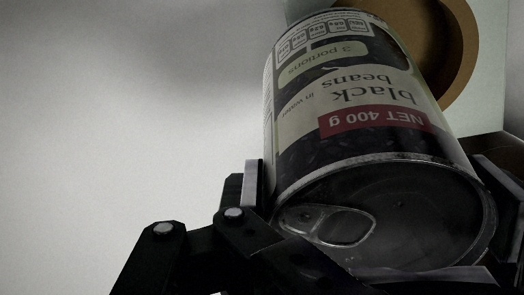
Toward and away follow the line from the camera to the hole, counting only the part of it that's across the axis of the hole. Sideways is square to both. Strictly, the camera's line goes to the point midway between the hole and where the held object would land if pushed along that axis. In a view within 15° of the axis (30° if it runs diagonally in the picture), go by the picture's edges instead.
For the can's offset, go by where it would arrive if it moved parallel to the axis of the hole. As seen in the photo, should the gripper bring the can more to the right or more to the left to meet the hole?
It should bring it more to the right.

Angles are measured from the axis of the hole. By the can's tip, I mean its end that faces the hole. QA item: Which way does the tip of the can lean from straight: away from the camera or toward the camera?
The tip leans 9° toward the camera.
